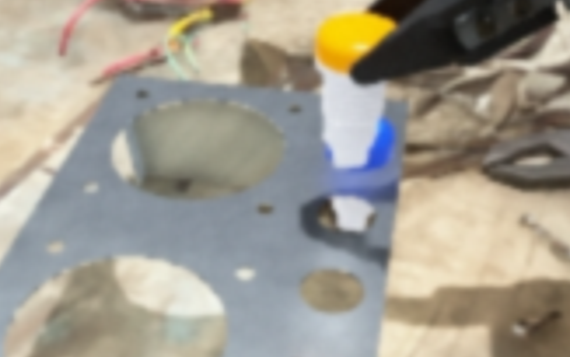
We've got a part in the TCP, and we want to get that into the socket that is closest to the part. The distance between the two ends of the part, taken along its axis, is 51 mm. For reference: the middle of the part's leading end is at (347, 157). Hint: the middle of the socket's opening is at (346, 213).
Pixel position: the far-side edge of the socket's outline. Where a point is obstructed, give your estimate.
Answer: (348, 195)
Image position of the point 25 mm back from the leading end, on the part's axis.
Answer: (353, 96)
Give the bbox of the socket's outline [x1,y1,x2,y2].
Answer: [317, 195, 376, 232]
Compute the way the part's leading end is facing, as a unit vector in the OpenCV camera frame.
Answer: [0.02, 0.74, 0.67]
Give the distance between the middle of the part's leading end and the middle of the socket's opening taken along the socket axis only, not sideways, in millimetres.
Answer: 25.3
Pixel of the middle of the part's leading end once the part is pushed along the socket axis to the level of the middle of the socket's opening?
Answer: (342, 212)
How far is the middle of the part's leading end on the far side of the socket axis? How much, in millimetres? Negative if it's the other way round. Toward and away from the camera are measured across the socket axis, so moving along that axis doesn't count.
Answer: 0.4
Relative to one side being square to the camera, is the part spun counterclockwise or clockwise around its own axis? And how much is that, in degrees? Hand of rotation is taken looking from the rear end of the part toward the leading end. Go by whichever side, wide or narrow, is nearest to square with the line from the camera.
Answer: Unclear from this view: probably between 11° clockwise and 23° counterclockwise. A closer look or another angle would help.
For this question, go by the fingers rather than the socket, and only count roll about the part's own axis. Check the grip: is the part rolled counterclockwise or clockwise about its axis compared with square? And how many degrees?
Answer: Hard to tell from this view: probably between 16° clockwise and 17° counterclockwise. A closer look or another angle would help.
